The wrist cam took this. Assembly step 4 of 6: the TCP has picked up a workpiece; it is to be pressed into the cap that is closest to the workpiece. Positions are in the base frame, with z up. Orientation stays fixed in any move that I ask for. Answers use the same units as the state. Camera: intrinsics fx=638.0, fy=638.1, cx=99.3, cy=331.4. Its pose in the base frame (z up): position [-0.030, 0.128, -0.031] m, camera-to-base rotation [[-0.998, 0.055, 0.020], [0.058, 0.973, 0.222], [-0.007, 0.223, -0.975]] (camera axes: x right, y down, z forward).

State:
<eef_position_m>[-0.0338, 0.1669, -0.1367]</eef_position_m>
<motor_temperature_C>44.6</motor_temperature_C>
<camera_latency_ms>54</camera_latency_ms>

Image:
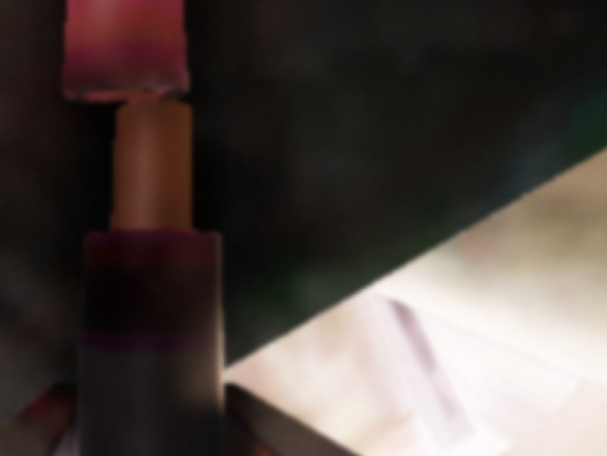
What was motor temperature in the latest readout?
44.6 C
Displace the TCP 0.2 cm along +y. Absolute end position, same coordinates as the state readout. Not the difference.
[-0.0338, 0.1689, -0.1367]
